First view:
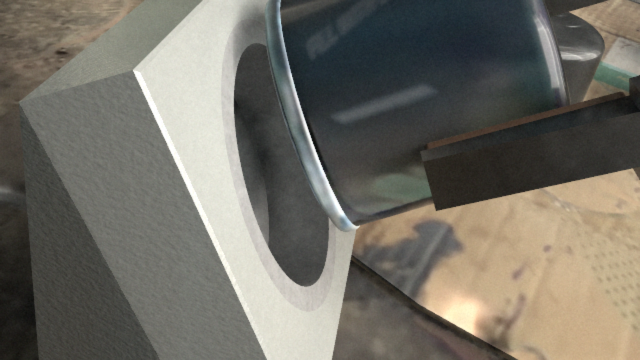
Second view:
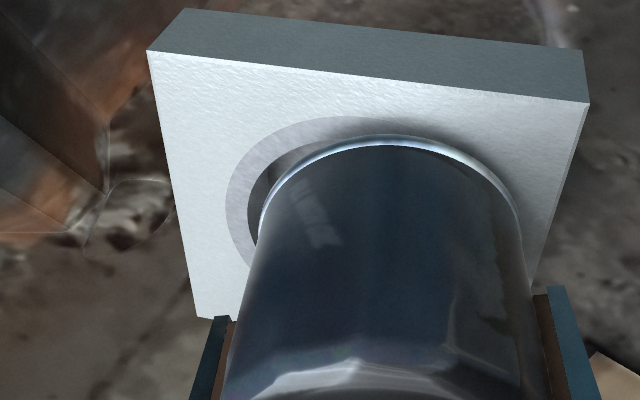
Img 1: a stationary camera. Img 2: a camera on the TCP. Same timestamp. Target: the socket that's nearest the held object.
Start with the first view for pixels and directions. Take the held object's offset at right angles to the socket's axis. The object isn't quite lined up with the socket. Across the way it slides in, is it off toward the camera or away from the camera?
away
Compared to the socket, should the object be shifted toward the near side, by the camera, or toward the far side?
Toward the near side, 3.4 mm.
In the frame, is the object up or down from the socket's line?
It's up from the line in the frame.
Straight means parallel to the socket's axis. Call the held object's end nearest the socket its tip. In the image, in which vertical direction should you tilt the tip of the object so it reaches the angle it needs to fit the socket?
Up
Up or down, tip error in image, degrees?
Down 4°
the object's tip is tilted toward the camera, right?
yes
